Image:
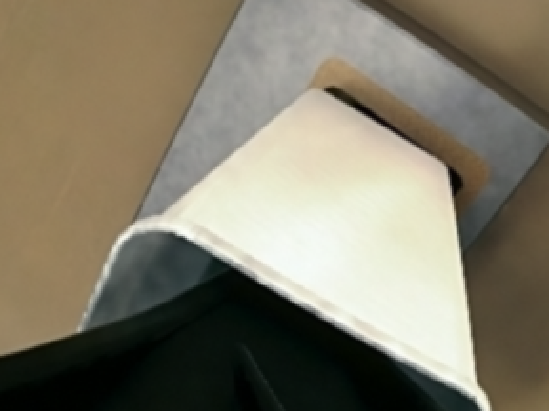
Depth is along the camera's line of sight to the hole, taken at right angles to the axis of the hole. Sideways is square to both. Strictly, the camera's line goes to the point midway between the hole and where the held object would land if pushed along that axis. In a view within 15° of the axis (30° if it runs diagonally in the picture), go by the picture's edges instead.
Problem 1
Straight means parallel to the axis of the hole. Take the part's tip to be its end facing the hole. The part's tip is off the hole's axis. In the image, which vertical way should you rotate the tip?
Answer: Down

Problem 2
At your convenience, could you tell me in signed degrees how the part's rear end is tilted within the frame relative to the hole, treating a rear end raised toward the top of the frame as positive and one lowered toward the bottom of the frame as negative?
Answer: -12°

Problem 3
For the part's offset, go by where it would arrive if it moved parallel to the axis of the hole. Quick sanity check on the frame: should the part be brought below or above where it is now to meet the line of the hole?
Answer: Below

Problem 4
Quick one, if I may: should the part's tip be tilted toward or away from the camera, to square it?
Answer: Toward

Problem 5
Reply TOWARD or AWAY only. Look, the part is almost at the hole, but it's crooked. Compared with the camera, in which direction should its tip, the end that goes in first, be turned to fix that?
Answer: TOWARD

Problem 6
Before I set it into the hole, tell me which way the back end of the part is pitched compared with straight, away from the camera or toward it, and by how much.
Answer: Toward the camera by 3°
